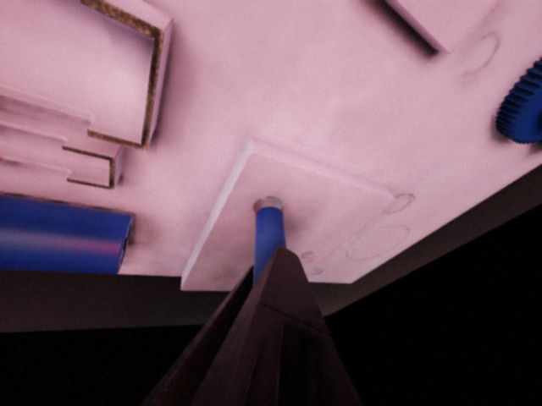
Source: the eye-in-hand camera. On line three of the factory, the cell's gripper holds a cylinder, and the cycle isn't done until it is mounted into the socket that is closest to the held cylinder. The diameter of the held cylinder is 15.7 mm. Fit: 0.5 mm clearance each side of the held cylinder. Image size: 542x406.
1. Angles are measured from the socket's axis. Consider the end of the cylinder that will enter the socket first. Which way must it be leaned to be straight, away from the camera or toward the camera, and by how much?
Toward the camera, 5°
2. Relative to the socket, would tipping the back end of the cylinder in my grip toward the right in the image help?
Yes
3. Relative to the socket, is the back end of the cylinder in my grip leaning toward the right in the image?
No
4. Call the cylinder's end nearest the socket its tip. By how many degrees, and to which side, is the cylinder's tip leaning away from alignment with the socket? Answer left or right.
8 degrees, right
